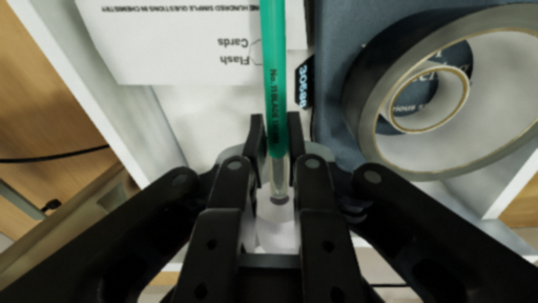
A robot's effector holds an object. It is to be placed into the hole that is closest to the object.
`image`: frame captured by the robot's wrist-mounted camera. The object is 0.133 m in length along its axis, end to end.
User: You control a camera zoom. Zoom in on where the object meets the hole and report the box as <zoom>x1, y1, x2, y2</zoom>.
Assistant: <zoom>240, 130, 350, 240</zoom>
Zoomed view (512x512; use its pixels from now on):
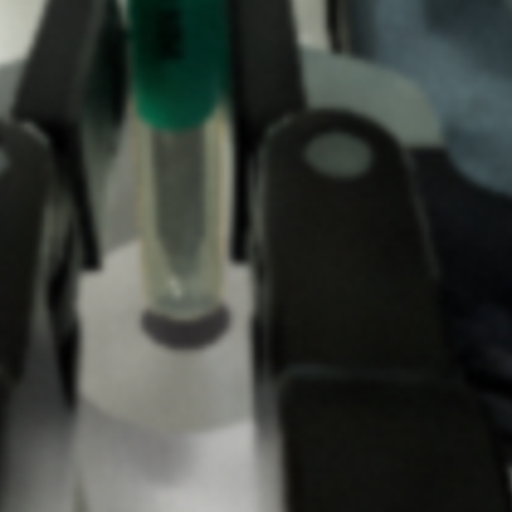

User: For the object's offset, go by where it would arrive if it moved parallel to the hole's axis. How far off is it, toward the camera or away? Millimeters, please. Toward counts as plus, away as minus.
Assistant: +2.0 mm

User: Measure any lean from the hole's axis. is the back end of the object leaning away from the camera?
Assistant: no

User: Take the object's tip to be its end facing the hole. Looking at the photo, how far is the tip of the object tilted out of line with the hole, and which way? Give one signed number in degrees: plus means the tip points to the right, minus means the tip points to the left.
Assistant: -2°

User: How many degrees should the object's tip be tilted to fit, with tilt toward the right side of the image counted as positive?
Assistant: 2°

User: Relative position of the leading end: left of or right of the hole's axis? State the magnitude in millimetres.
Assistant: left, 0.2 mm

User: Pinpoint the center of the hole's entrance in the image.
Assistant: [186, 319]

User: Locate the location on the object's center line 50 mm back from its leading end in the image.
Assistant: [175, 73]

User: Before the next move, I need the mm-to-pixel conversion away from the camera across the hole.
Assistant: 4.3

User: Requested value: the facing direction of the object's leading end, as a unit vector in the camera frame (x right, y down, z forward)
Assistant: [0.06, 0.79, 0.62]

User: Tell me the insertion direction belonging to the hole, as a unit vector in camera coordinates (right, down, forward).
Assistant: [0.09, 0.84, 0.54]

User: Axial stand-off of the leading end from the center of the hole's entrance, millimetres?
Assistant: 4.6 mm

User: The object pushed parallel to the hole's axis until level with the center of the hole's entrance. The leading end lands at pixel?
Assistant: [185, 328]
